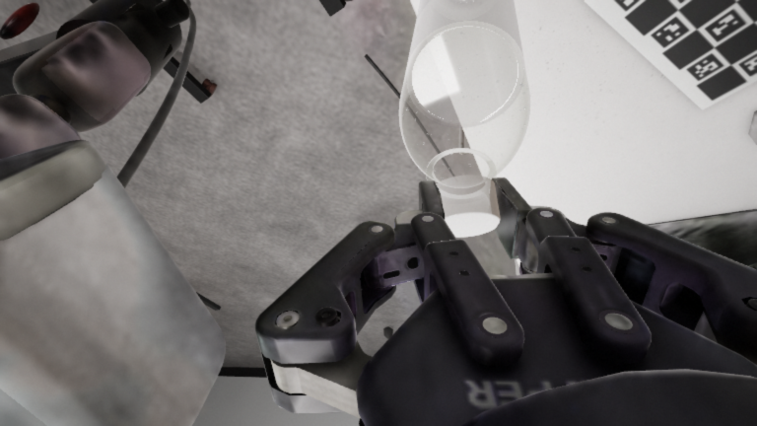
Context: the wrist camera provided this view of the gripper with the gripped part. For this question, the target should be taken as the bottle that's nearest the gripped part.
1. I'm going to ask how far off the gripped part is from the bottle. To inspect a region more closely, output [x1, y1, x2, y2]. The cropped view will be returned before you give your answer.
[380, 120, 520, 260]
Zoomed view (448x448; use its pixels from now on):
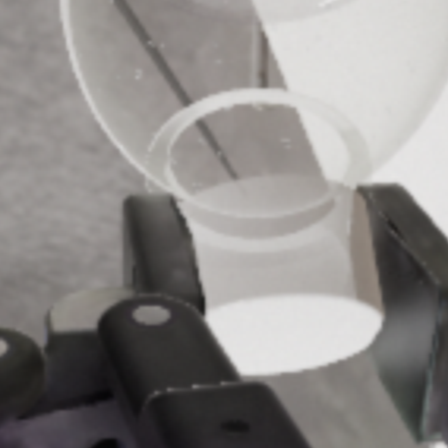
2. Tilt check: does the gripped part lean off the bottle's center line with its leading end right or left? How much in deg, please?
left, 7°
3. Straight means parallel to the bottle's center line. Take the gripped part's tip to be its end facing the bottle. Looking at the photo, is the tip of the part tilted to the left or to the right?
To the left.
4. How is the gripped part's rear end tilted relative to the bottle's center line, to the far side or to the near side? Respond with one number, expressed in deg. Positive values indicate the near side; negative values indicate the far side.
-16
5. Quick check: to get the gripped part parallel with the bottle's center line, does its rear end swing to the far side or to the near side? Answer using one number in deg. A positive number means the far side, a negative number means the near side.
-16
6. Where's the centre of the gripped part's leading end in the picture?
(261, 225)
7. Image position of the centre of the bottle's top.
(256, 181)
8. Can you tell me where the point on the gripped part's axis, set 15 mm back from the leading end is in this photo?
(273, 321)
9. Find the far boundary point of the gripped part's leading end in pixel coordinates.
(257, 268)
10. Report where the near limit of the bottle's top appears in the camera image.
(257, 97)
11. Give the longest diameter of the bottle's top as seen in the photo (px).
227 px
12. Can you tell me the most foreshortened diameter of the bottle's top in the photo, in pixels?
156 px
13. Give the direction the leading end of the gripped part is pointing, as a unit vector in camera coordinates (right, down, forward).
[-0.02, -0.91, 0.40]
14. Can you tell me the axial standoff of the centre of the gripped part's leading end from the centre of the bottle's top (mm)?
8.9 mm
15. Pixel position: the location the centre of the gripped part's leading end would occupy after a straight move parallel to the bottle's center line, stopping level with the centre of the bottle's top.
(262, 181)
